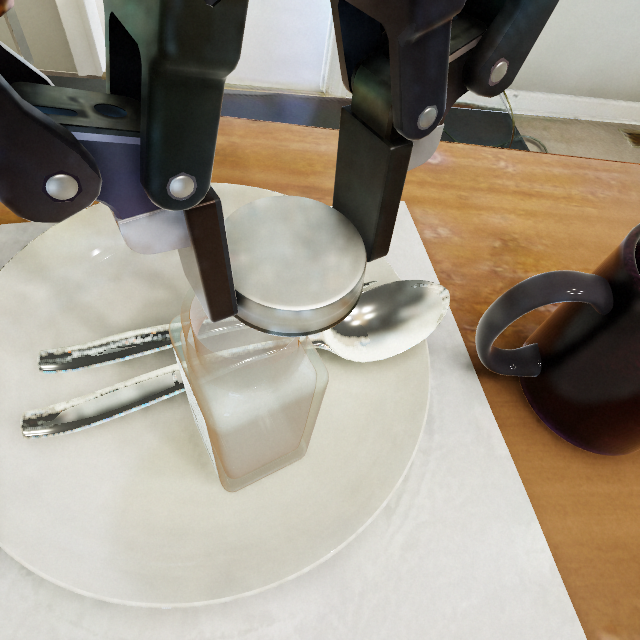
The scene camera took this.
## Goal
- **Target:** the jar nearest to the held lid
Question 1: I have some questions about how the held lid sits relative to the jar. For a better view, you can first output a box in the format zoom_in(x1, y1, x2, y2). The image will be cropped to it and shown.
zoom_in(100, 120, 440, 460)
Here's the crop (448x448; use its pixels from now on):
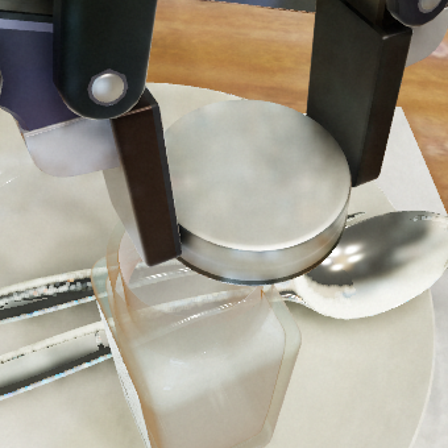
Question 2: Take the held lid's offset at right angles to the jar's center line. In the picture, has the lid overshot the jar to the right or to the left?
It has overshot to the right.
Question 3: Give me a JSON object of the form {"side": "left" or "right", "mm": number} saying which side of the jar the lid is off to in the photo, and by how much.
{"side": "right", "mm": 12}
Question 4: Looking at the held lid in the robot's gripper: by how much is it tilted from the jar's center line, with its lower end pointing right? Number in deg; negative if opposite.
0
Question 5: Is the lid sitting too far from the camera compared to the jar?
Yes
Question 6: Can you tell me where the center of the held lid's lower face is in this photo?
(249, 202)
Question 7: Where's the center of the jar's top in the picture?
(193, 251)
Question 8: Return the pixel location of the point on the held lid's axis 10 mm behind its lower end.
(252, 172)
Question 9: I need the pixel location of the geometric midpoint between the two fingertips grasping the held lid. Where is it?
(246, 195)
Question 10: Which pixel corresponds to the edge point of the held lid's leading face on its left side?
(148, 197)
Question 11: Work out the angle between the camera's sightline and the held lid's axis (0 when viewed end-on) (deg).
39
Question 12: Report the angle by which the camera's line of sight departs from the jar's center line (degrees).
34
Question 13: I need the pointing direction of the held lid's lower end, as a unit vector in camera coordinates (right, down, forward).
[-0.12, 0.54, 0.83]
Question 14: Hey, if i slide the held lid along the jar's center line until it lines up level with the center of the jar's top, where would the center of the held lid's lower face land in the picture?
(247, 219)
